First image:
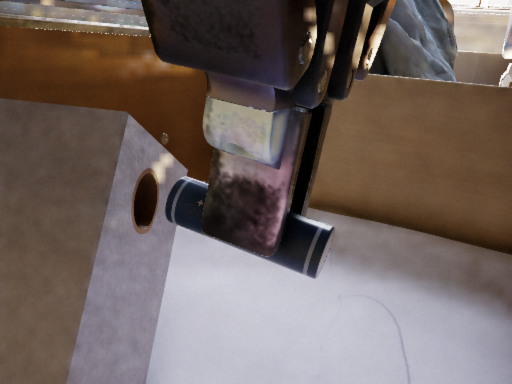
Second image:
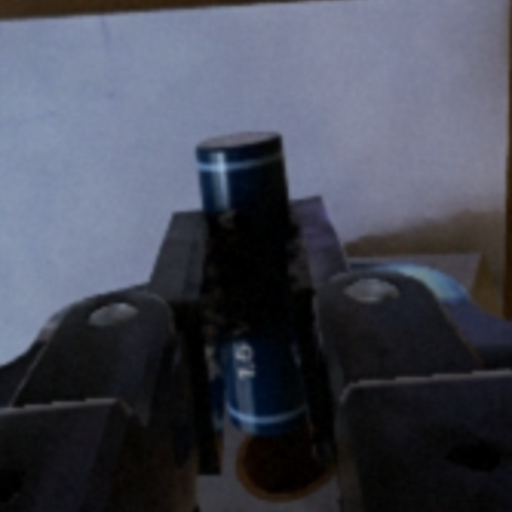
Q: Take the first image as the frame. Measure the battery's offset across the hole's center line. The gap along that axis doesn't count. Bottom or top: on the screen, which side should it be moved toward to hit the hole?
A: bottom
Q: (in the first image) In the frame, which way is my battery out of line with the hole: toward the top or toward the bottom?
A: top
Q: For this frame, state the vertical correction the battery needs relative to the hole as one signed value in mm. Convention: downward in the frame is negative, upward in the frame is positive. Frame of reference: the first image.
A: -2.3 mm
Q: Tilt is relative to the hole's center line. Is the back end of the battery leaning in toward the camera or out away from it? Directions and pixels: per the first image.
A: toward
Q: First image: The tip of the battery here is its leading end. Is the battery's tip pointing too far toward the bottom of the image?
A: No
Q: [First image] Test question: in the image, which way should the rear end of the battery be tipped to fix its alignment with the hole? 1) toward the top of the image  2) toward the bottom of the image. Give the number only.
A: 1
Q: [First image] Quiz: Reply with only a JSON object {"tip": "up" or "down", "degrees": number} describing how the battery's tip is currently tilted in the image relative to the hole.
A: {"tip": "up", "degrees": 11}
